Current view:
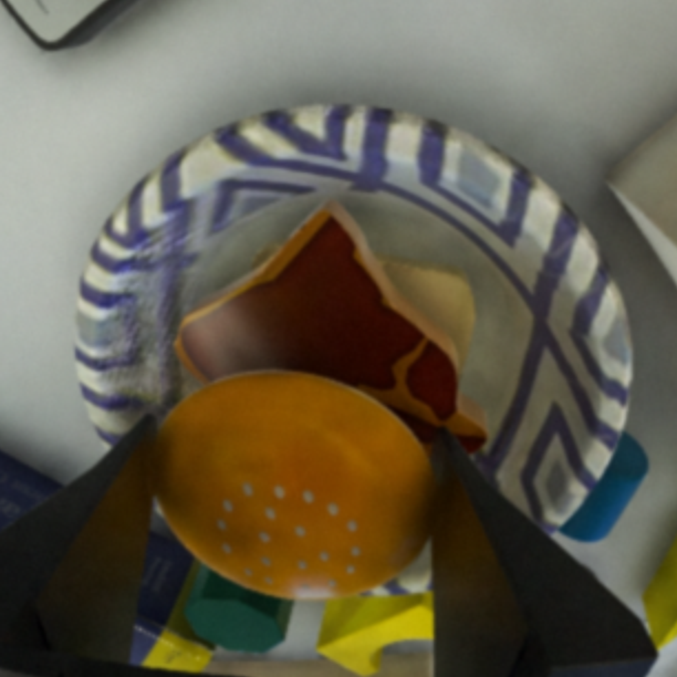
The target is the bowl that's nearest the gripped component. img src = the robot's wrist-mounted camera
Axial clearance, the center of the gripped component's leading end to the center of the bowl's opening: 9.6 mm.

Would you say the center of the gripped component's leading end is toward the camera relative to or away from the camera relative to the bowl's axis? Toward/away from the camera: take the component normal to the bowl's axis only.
Away

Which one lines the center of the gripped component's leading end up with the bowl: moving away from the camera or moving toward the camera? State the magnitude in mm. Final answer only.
Toward, 16.3 mm

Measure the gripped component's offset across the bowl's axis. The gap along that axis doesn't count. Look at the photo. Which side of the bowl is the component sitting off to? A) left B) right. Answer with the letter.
A

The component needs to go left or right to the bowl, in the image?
Right

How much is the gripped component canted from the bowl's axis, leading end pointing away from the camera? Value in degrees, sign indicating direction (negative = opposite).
-1

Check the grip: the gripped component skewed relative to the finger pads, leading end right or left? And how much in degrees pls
Right, 8 degrees
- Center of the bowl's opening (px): [336, 419]
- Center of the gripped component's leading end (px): [293, 483]
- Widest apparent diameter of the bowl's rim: 509 px
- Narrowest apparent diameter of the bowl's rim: 423 px
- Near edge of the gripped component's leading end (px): [321, 371]
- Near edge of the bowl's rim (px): [403, 157]
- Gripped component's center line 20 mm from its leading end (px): [277, 541]
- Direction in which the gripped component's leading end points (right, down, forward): [0.24, -0.59, 0.77]
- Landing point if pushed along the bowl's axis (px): [300, 459]
